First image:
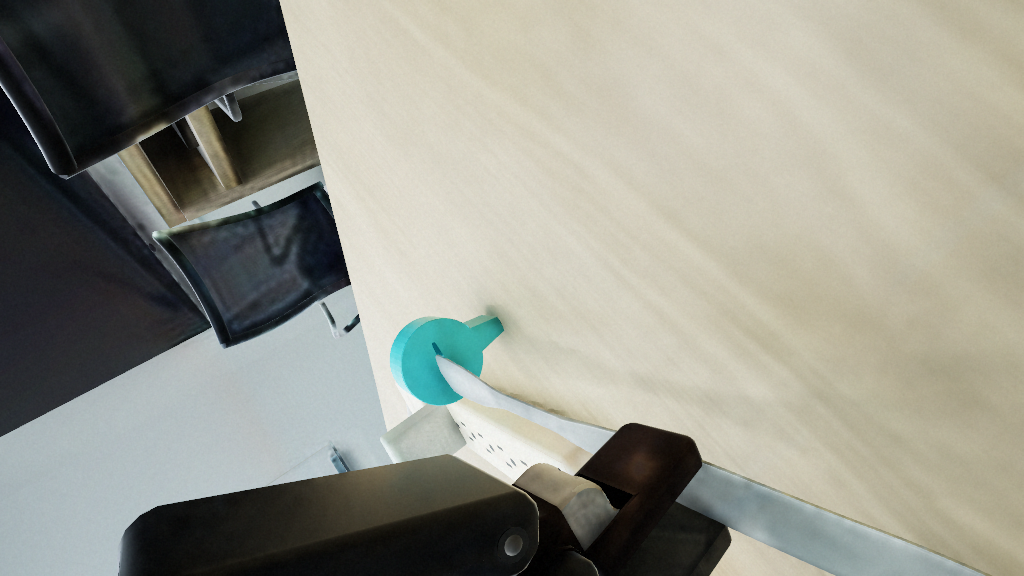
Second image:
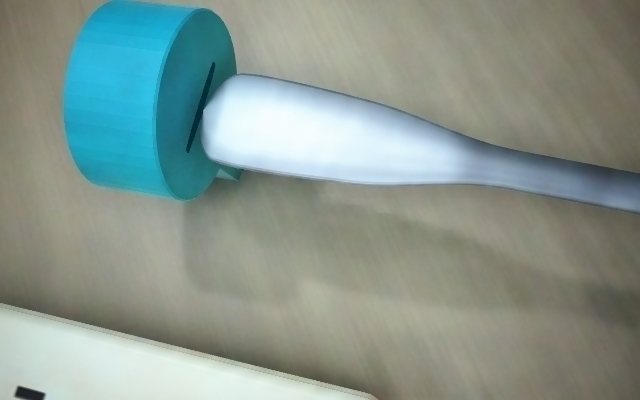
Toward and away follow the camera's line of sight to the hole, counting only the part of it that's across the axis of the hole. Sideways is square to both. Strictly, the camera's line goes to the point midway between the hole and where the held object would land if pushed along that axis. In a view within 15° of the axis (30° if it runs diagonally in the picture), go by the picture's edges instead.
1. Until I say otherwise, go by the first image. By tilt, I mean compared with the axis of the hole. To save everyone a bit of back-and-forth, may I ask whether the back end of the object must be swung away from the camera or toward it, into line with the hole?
Toward
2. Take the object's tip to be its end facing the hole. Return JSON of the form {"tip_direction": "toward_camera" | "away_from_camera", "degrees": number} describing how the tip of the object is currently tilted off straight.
{"tip_direction": "toward_camera", "degrees": 4}
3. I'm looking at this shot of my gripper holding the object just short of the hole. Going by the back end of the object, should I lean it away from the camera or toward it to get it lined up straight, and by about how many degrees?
Toward the camera, 4°
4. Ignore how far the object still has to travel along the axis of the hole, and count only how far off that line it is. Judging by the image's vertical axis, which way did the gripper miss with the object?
Down
